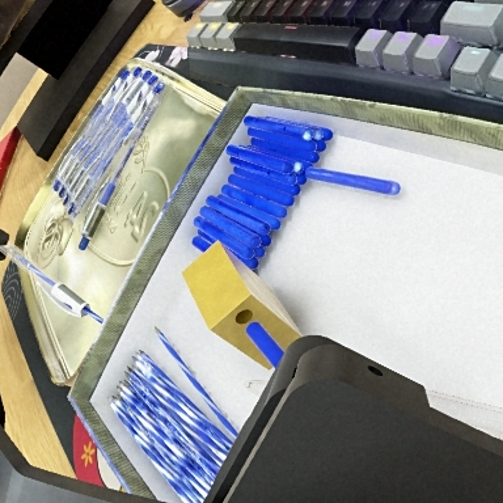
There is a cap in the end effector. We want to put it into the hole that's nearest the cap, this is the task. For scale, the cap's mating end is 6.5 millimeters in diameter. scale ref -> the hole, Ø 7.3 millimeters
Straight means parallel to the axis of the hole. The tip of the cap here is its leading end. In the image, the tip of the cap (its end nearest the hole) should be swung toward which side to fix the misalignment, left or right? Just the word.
right

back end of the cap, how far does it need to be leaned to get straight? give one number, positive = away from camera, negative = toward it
+5°

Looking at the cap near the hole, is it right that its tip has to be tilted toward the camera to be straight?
Yes
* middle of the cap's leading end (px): (253, 328)
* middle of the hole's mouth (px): (244, 316)
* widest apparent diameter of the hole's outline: 19 px
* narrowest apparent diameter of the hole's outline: 13 px
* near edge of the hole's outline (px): (240, 311)
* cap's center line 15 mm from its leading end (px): (271, 350)
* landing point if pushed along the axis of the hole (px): (247, 318)
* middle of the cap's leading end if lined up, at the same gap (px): (250, 327)
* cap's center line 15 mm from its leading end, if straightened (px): (269, 355)
